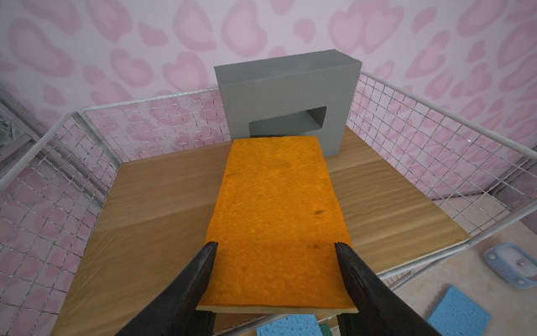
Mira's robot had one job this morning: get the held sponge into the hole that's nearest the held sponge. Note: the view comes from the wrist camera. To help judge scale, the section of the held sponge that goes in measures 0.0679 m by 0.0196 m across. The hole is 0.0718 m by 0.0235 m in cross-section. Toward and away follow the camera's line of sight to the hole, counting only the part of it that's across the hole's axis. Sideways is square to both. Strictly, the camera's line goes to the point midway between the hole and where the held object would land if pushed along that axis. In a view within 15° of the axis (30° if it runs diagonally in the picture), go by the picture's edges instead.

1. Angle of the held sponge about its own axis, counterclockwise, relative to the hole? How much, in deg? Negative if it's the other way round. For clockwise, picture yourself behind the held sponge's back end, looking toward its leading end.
-1

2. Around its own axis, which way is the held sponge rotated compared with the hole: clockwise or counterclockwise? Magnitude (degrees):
1° clockwise

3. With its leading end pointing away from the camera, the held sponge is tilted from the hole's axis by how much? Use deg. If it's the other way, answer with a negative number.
10

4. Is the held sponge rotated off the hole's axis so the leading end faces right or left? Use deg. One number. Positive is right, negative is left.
14

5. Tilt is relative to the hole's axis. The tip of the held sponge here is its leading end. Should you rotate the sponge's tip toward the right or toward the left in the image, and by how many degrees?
Toward the left, 14°
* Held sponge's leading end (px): (274, 145)
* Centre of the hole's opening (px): (288, 125)
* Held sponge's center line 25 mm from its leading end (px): (274, 164)
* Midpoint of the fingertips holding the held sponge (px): (275, 244)
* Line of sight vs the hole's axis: 38°
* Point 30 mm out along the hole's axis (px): (301, 144)
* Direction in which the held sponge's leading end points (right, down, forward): [0.02, -0.66, 0.75]
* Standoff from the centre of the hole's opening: 17.0 mm
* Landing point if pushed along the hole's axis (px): (269, 134)
